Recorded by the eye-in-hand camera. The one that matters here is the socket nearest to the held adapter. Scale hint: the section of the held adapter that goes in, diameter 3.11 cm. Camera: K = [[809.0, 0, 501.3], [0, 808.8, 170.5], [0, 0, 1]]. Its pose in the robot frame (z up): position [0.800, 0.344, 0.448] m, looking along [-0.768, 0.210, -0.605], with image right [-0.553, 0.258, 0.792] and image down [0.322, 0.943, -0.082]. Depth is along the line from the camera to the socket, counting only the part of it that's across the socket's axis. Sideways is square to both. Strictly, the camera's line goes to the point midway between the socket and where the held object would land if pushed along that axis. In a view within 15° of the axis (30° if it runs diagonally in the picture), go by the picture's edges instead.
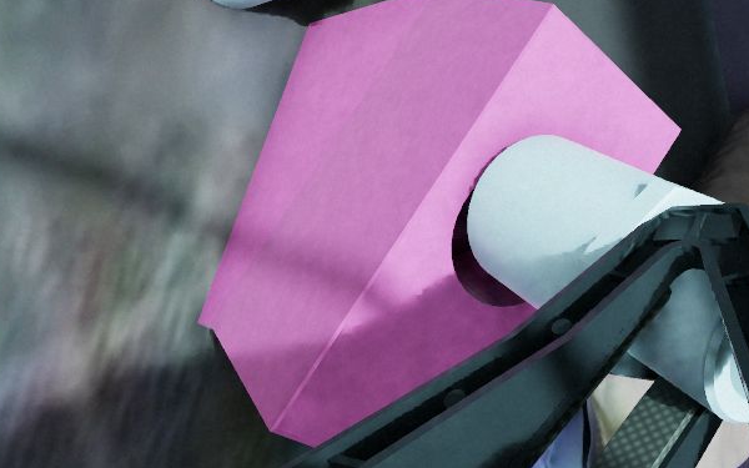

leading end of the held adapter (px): [533, 209]
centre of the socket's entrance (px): [520, 233]
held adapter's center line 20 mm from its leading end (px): [594, 244]
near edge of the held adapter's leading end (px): [479, 177]
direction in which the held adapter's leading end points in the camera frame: [-0.52, -0.28, 0.81]
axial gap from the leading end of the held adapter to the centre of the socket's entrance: 2.4 mm
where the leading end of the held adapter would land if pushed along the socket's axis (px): [527, 206]
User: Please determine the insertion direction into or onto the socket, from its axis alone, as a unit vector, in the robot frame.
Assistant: [-0.42, -0.22, -0.88]
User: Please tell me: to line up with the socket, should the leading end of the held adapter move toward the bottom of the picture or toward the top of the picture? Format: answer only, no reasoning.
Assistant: down
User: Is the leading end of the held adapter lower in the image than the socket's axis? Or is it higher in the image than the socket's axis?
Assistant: higher
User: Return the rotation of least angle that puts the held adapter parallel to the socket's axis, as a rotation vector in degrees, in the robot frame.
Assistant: [1, 0, 0]
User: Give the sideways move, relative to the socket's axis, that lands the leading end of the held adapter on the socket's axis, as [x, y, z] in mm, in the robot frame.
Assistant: [1.8, 5.2, -2.1]
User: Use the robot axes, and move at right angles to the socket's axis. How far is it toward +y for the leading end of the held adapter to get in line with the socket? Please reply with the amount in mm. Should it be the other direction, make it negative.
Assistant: 5.2
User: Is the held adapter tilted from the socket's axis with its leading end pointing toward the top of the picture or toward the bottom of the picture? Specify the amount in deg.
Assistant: 0.6° up
